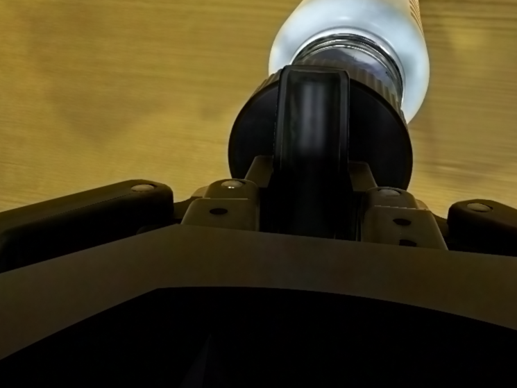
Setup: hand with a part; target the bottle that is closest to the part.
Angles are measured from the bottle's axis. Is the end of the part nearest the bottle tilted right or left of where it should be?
left
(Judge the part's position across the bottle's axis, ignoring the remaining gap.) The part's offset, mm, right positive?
-2.5 mm
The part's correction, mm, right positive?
2.5 mm
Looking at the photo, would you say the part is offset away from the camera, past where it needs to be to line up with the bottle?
No
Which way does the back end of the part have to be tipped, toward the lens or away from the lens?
Away from the lens
